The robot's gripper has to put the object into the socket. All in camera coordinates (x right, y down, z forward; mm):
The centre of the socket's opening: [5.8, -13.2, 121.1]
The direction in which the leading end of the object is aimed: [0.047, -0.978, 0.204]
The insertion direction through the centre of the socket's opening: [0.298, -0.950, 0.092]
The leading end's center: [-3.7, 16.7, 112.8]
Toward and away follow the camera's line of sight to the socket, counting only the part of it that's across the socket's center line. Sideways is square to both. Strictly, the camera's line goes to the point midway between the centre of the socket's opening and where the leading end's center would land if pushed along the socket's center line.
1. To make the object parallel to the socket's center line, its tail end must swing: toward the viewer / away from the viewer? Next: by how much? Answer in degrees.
7° away

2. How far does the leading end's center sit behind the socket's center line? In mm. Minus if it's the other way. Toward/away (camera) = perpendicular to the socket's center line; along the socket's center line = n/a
-5.4

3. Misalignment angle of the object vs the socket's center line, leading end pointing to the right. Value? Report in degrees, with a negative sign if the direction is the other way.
-14
